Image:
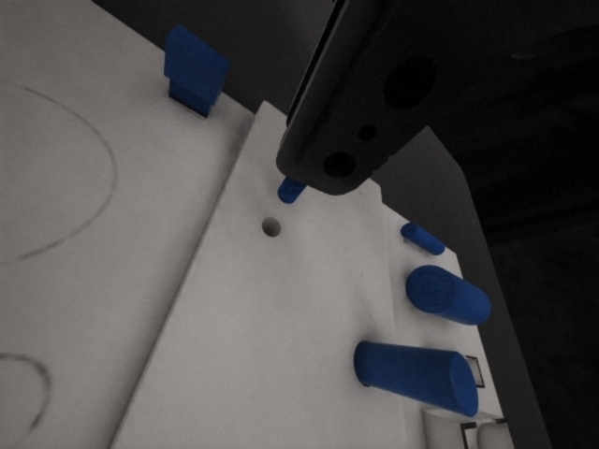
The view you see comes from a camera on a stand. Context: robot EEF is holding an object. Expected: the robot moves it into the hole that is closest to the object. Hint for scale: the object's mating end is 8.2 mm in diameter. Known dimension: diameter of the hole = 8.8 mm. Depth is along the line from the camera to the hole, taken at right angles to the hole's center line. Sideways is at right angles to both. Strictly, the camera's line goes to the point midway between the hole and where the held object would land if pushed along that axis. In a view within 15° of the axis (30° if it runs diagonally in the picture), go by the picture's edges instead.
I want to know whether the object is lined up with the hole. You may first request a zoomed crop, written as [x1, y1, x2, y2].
[230, 150, 330, 250]
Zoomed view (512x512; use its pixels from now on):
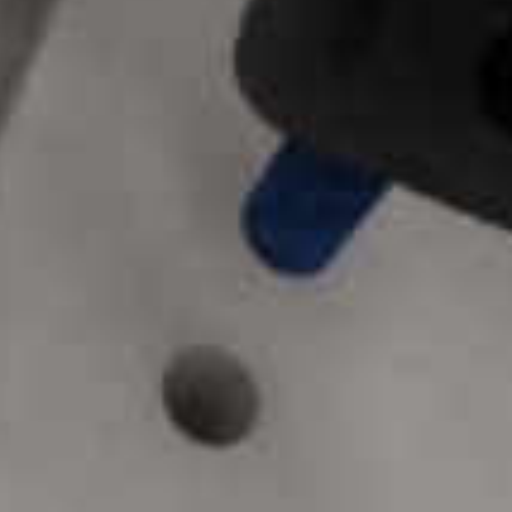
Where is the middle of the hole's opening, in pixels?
(212, 394)
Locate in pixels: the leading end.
(286, 234)
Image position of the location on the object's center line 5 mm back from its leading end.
(310, 199)
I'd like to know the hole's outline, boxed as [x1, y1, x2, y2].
[163, 345, 258, 445]
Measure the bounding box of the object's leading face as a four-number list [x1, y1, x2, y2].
[238, 191, 332, 279]
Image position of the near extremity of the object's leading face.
(253, 260)
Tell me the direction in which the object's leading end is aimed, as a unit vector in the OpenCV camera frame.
[-0.42, 0.42, 0.80]
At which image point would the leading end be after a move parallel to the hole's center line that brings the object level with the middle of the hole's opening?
(220, 293)
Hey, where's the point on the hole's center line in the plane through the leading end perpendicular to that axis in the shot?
(280, 343)
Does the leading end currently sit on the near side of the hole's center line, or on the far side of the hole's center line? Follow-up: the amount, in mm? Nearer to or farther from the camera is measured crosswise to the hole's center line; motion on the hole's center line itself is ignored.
Far side, 7.6 mm
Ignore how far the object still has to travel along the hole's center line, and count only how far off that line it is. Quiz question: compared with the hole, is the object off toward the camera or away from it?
Away from it
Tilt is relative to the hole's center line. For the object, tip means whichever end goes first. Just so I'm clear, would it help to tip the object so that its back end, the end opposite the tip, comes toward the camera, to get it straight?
No
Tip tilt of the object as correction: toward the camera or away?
As correction, the tip should be tilted 5° toward the camera.
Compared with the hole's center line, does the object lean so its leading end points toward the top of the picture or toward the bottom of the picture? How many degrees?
Down, 8 degrees
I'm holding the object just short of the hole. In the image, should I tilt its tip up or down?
Up
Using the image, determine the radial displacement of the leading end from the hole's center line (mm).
9.8 mm
